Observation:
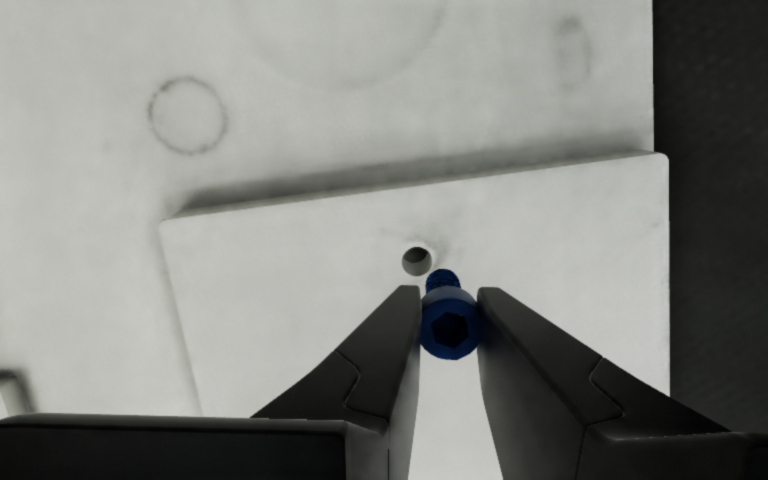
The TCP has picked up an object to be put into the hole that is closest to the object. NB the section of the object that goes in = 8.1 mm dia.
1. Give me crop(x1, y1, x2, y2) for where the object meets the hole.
crop(360, 190, 510, 340)
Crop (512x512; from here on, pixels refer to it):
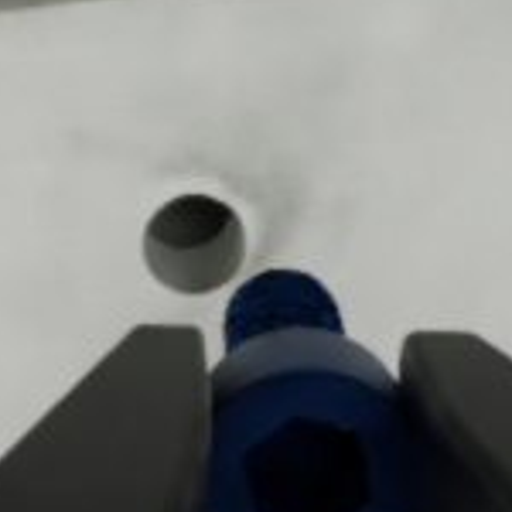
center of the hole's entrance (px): [194, 244]
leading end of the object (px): [281, 322]
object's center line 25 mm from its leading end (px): [304, 457]
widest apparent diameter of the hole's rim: 102 px
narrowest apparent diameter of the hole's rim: 98 px
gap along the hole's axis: 33 mm
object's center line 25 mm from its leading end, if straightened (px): [331, 464]
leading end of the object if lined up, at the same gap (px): [227, 378]
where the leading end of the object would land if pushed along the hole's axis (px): [237, 198]

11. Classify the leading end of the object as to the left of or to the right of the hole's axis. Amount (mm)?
right, 5 mm

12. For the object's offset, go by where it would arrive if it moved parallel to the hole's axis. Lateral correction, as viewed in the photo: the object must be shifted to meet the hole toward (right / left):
Left

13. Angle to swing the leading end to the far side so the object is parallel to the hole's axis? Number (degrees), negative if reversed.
-2.0

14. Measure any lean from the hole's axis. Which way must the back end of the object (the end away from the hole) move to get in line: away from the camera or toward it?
Away from the camera

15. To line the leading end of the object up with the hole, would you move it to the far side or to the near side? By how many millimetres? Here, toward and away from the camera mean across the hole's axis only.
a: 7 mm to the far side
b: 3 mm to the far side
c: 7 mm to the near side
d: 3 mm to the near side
b

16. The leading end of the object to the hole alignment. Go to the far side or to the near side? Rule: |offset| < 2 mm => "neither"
far side
